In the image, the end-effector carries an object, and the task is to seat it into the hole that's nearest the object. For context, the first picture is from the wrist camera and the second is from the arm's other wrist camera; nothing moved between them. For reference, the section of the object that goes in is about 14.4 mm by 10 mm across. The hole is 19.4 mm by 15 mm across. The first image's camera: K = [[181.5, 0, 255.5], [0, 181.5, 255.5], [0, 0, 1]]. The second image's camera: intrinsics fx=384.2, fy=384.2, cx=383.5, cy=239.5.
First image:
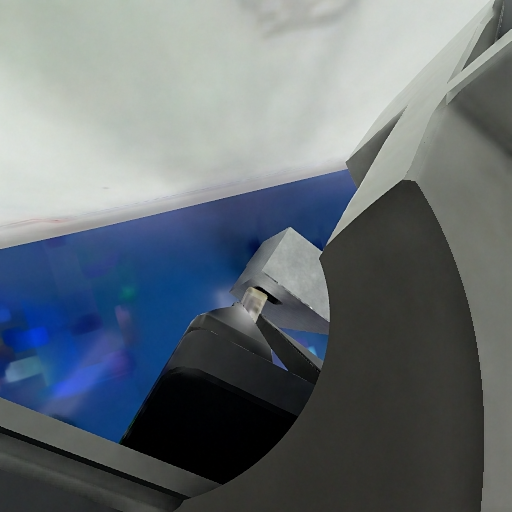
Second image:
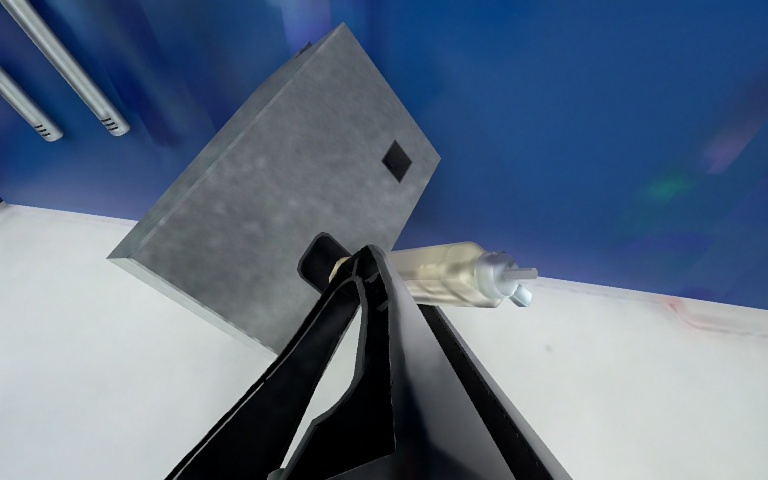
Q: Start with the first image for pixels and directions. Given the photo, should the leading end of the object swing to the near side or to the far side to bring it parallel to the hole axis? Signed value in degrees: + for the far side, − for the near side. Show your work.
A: If it were straight, the object would be seen about 74° from end-on
It's seen about 75° from end-on
Its tail end leans 75 - 74 = 1° to the far side, so its leading end points to the near side
So: 1
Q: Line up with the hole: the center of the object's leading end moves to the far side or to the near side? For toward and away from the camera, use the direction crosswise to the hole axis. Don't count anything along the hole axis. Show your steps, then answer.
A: The first image: leading end at (257, 291), hole at (266, 295)
The second image: leading end at (348, 280), hole at (331, 269)
Let g be the gap along the axis, d the offset away from the first image's camera, and s the offset to the right in the first image
s ≈ -6.7 mm
In the first image it looks 0.6 mm out along the axis: 0.96 g + 0.28 d + 0.01 s = 0.6
In the second image it looks 3.4 mm across the axis (down is positive): -0.93 d - 0.36 s = 3.4
Solving: g = 1.0 mm, d = -1.1 mm
So: Far side
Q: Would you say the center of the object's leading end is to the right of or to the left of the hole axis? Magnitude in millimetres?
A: 6.7 mm left
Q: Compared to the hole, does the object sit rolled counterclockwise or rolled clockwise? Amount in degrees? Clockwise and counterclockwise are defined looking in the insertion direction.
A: 7 degrees counterclockwise
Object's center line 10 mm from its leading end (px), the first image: (251, 305)
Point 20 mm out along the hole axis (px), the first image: (251, 322)
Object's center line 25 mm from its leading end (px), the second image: (396, 278)
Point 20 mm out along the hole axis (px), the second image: (373, 270)
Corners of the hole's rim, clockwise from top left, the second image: (322, 230), (362, 267), (339, 306), (296, 270)
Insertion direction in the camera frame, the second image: [-0.67, 0.04, 0.74]
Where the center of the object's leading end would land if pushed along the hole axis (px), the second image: (346, 280)
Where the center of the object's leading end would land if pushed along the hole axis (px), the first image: (258, 290)
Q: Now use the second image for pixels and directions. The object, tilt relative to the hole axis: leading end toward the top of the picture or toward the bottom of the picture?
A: Down
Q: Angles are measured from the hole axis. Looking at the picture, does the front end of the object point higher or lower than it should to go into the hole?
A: lower
